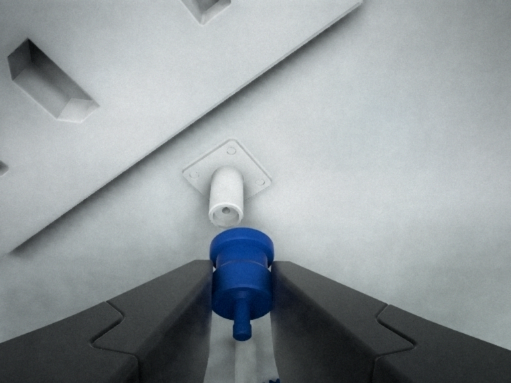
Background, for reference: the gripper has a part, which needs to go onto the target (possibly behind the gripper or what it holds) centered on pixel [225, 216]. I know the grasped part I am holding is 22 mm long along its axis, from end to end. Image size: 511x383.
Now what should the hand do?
Swing the part's rear end 6 deg toward the viewer, pivoting on its leading end. Move the part 0.38 cm to the left and 0.24 cm toward the viewer. Then push it straight on.
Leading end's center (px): x=241, y=247
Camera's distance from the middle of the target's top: 10.6 cm
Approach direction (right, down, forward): [-0.03, -0.61, 0.79]
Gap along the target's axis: 0.77 cm
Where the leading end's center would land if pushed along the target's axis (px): x=241, y=224
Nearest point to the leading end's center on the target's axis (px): x=225, y=239
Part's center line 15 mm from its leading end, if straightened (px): x=242, y=300
